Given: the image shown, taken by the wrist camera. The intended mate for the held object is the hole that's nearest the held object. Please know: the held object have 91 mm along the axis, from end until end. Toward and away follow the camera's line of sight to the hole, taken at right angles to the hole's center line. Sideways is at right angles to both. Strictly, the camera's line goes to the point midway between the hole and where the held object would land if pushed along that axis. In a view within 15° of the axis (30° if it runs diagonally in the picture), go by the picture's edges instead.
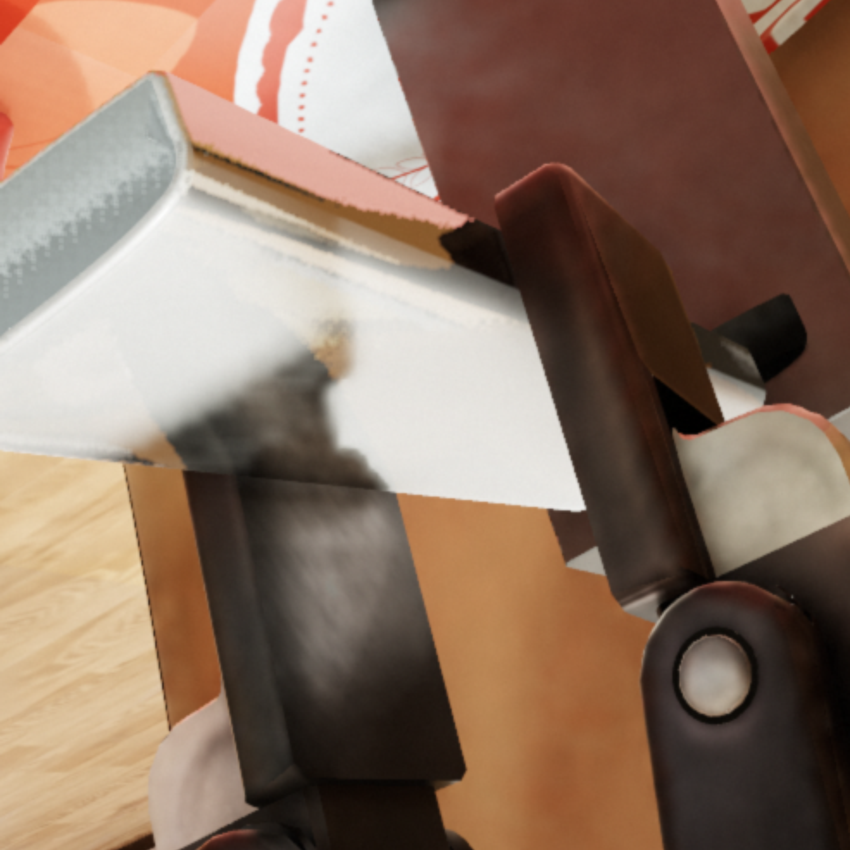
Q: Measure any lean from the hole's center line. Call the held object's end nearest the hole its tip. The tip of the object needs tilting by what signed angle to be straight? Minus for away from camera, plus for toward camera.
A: +6°
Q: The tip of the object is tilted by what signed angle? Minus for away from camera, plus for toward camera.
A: -6°
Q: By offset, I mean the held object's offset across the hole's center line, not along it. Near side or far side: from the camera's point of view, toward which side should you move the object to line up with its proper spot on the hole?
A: Far side
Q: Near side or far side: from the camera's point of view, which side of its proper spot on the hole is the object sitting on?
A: Near side
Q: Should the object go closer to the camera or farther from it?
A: Farther
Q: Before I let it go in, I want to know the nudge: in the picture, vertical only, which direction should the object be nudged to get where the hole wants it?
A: Up
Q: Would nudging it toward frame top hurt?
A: No
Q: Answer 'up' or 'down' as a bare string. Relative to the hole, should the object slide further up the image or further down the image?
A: up
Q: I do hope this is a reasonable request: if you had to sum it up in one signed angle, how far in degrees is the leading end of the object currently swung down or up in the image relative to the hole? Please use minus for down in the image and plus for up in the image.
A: +4°
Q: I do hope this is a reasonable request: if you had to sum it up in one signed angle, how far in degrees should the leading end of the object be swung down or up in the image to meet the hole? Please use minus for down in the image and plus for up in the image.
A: -4°
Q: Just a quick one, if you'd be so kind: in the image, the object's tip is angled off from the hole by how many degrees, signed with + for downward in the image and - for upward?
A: -4°
